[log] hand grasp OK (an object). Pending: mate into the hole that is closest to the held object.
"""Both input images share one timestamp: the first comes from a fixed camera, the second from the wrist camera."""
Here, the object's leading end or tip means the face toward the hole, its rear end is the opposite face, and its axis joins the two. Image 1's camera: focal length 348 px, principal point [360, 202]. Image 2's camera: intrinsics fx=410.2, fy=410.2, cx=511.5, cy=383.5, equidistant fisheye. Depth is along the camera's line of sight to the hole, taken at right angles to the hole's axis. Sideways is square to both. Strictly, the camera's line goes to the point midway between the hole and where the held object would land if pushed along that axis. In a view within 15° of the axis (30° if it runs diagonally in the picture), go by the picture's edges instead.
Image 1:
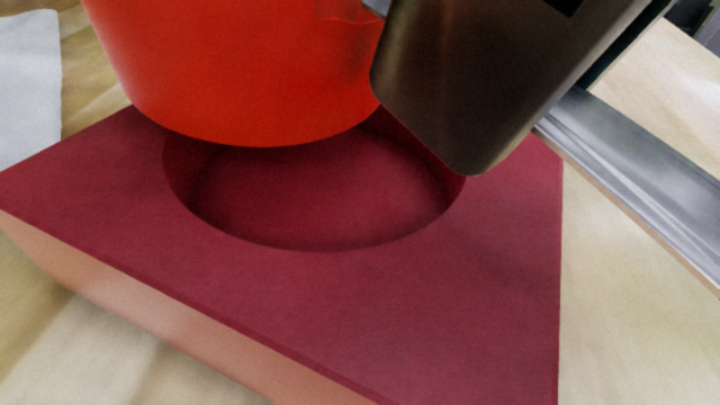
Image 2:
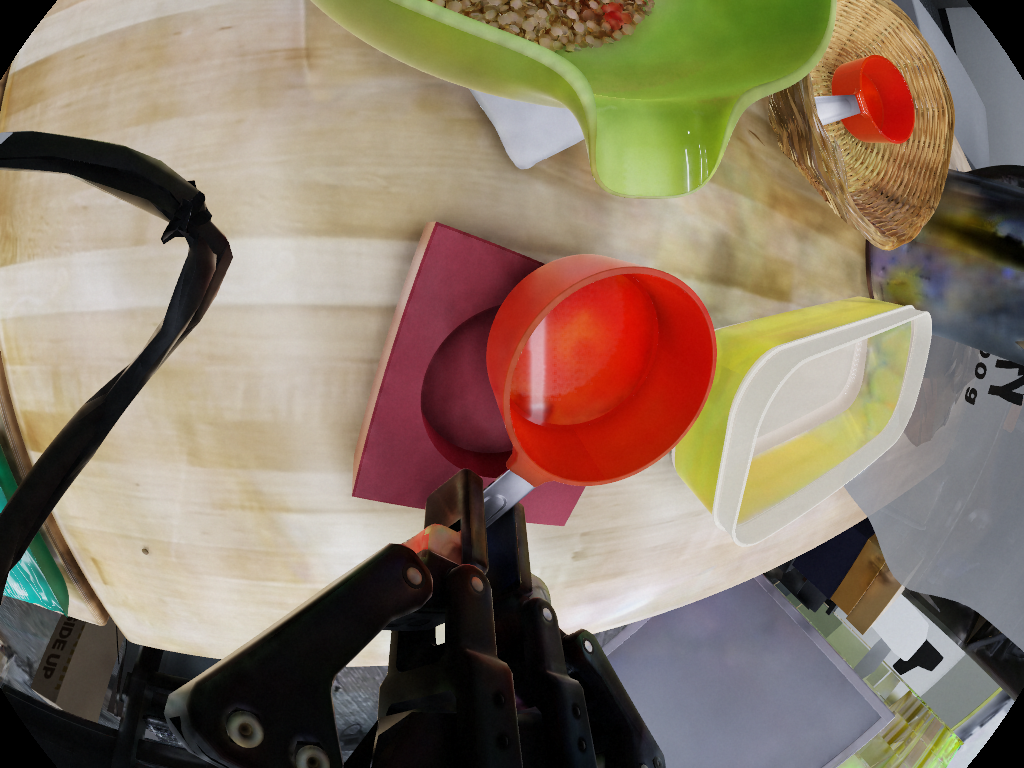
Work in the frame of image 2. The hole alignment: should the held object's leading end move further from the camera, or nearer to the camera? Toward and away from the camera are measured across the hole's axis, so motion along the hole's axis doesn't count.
nearer
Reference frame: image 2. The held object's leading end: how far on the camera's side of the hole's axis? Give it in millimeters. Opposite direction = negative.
-2
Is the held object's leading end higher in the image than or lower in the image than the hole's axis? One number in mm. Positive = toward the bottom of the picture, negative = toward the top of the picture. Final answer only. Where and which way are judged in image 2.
-29
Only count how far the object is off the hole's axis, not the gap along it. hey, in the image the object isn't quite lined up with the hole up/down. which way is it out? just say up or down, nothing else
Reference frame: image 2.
up
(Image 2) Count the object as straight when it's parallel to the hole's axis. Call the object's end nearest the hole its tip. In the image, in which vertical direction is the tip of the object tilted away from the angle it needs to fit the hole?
Up
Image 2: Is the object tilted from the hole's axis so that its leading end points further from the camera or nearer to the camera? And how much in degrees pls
0°
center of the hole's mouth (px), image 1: [322, 134]
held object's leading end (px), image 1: [264, 69]
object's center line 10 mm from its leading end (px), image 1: [261, 34]
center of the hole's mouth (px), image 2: [517, 397]
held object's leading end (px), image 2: [579, 348]
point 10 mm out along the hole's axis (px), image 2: [526, 408]
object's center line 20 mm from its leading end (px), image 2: [603, 370]
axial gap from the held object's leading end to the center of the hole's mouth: 5 mm
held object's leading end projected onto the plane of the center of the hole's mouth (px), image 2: [573, 344]
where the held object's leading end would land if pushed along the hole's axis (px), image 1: [266, 86]
